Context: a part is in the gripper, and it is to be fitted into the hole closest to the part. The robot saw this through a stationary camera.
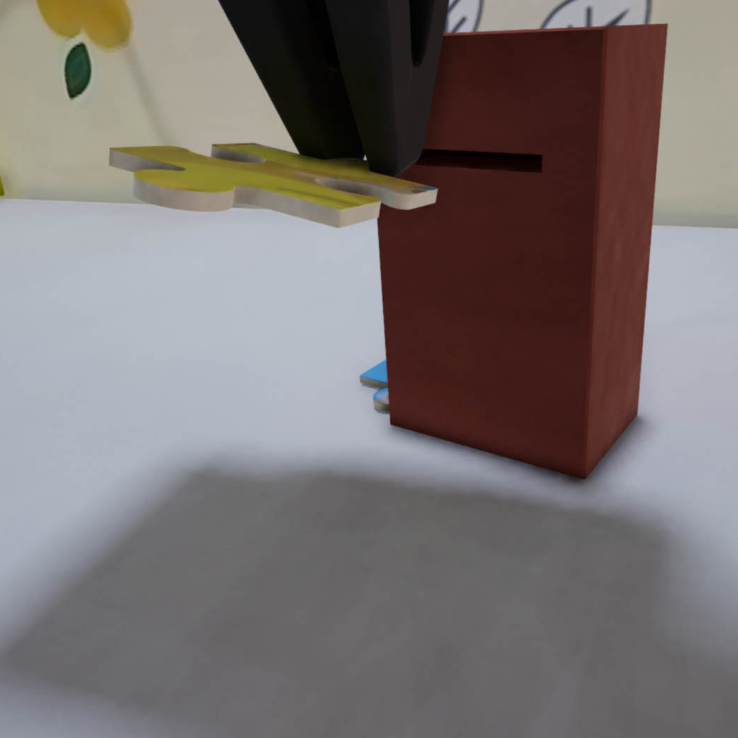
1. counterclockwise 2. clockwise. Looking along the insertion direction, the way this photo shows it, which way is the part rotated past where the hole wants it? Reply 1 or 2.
2

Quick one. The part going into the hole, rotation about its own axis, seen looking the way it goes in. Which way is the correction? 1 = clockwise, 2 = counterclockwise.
2

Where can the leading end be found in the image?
(372, 168)

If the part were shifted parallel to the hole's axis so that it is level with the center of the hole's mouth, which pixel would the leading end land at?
(479, 139)

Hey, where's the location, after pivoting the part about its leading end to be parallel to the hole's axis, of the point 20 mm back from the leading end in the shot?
(282, 192)

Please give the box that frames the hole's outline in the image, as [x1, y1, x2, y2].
[402, 147, 542, 172]

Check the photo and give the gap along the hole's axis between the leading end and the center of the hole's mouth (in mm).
33.3

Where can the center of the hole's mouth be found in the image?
(468, 159)

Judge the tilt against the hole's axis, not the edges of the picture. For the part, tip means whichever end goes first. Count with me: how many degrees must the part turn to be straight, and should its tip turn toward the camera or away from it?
13.8 degrees, toward the camera.

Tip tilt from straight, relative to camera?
13.8° away from the camera.

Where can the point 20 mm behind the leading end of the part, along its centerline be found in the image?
(308, 175)

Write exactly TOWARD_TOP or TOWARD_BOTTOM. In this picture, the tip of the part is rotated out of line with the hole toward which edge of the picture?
TOWARD_BOTTOM

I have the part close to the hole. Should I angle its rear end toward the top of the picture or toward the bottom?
Bottom

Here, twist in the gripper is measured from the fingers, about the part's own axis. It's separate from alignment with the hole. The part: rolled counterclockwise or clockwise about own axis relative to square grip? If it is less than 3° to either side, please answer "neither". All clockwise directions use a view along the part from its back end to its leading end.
Clockwise

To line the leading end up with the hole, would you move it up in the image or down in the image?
Down

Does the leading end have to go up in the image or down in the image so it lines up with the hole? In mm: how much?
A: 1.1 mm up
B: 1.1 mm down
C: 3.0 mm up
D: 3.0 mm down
D

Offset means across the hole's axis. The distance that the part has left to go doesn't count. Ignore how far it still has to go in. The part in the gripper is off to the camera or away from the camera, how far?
To the camera, 3.3 mm.

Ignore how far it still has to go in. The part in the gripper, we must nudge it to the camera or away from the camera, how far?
Away from the camera, 3.3 mm.

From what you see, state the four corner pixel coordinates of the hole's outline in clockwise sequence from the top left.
(402, 147), (542, 154), (541, 172), (402, 164)
